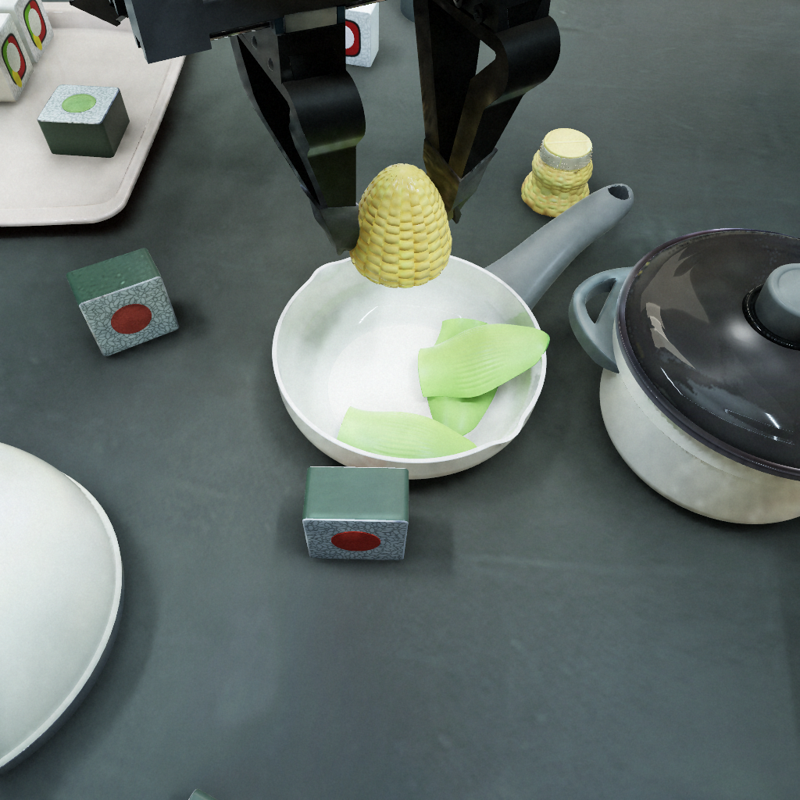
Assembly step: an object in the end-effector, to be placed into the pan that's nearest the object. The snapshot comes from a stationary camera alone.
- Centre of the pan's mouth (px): (408, 345)
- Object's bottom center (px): (399, 252)
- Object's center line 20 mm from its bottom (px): (401, 211)
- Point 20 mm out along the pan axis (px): (410, 314)
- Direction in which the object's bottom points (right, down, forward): [-0.03, 0.57, 0.82]
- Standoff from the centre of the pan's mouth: 43.3 mm
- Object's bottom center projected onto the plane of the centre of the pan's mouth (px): (396, 326)
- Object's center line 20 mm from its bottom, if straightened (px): (401, 211)

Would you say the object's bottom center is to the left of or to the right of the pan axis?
Left

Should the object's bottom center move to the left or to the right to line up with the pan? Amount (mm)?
Right, 5.5 mm

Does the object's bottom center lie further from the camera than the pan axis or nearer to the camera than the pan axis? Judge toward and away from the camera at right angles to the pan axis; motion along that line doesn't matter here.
Further

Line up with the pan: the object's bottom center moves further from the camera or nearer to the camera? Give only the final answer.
Nearer
